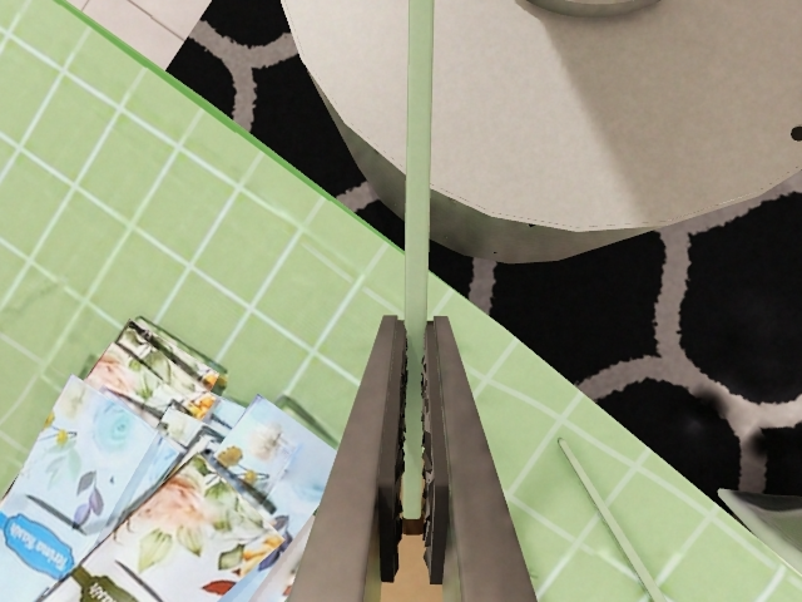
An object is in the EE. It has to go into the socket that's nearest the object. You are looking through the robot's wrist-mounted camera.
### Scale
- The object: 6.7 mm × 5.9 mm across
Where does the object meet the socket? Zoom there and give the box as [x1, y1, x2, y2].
[350, 450, 480, 580]
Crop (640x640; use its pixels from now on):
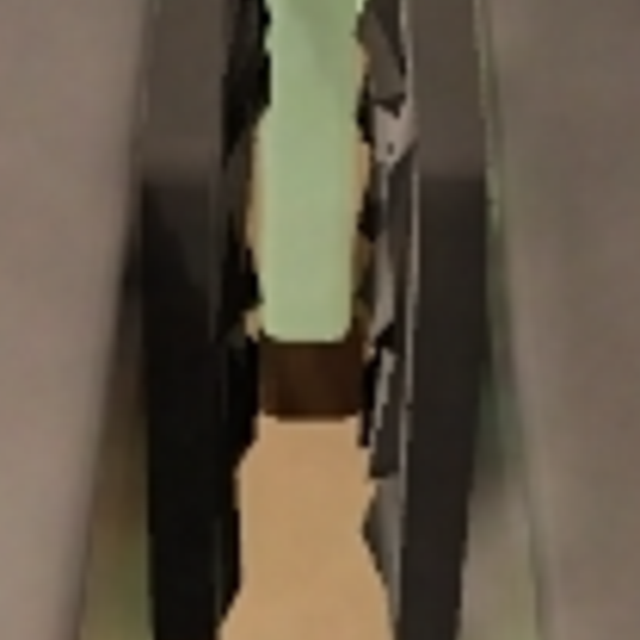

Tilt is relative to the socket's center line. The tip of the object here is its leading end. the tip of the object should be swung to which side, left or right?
right

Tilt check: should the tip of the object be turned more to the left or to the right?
right

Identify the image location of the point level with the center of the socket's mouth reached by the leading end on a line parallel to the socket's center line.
(308, 328)

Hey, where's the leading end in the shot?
(305, 308)

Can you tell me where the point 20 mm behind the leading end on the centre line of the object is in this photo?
(308, 129)

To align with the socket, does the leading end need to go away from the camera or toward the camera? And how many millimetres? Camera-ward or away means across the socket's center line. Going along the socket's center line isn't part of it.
Toward, 2.6 mm

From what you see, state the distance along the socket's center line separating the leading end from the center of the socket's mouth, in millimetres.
2.7 mm

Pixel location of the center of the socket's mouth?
(311, 365)

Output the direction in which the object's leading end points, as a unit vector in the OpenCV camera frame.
[0.00, 0.89, 0.45]

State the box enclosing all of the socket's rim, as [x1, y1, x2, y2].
[254, 312, 368, 420]
